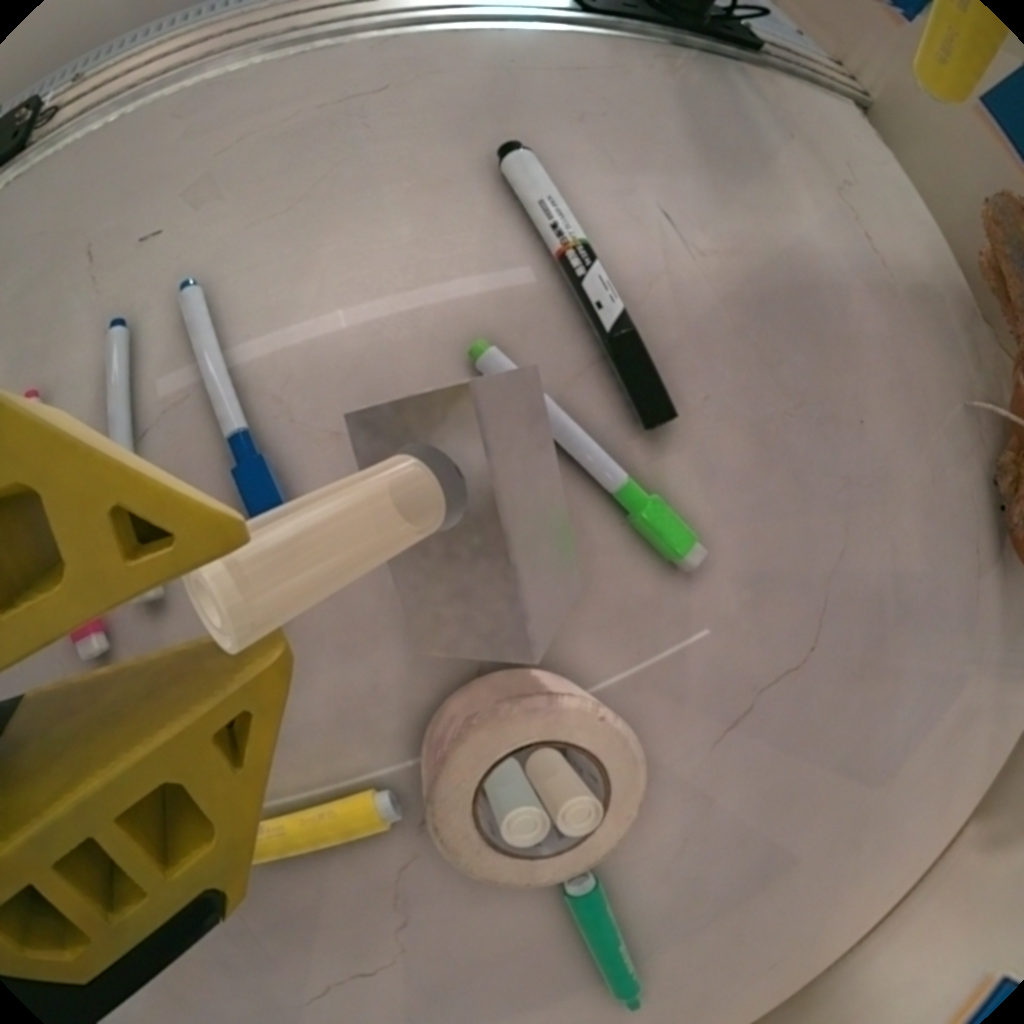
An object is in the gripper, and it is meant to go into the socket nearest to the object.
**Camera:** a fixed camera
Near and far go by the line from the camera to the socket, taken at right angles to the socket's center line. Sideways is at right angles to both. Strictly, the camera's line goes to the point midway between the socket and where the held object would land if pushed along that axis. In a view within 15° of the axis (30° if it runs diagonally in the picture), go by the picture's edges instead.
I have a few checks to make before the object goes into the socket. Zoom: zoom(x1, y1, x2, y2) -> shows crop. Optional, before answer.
zoom(100, 390, 550, 840)
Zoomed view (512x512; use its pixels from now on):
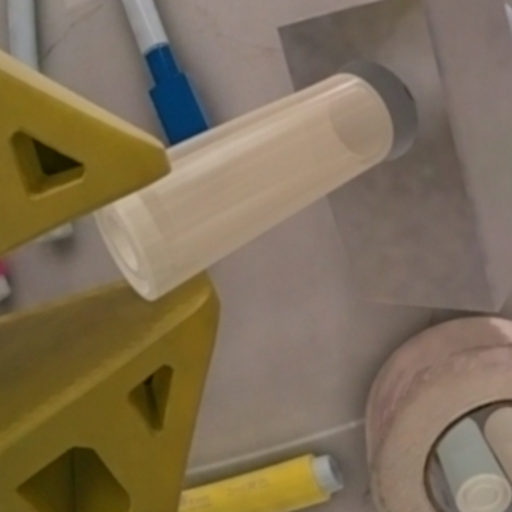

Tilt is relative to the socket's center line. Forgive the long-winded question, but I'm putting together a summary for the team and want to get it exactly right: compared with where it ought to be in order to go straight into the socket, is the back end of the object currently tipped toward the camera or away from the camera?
Away

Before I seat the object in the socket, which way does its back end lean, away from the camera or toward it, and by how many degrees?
Away from the camera, by 9 degrees.
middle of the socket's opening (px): (370, 112)
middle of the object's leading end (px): (355, 120)
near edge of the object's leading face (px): (385, 102)
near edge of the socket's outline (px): (409, 89)
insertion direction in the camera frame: [0.39, -0.35, 0.85]
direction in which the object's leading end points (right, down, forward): [0.53, -0.36, 0.77]
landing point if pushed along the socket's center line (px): (369, 112)
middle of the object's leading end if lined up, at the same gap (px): (356, 120)
